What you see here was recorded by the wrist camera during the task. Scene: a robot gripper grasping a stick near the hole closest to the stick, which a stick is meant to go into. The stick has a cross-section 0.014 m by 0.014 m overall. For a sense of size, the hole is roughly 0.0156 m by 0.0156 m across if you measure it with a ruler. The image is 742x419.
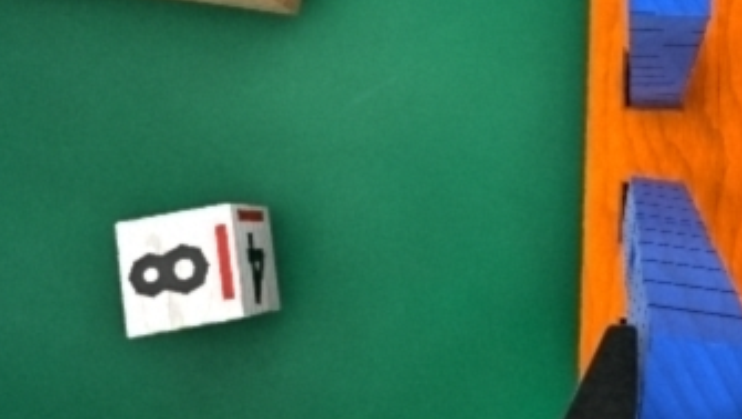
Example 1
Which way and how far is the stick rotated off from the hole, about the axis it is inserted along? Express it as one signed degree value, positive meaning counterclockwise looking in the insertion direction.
-7°
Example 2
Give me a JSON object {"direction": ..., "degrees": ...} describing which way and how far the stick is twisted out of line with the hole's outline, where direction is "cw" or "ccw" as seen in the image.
{"direction": "cw", "degrees": 7}
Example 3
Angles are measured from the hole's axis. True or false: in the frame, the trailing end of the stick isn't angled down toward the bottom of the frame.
False
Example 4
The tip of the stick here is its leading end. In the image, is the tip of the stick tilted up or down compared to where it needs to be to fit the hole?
up
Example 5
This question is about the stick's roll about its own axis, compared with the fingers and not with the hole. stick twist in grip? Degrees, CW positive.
+7°
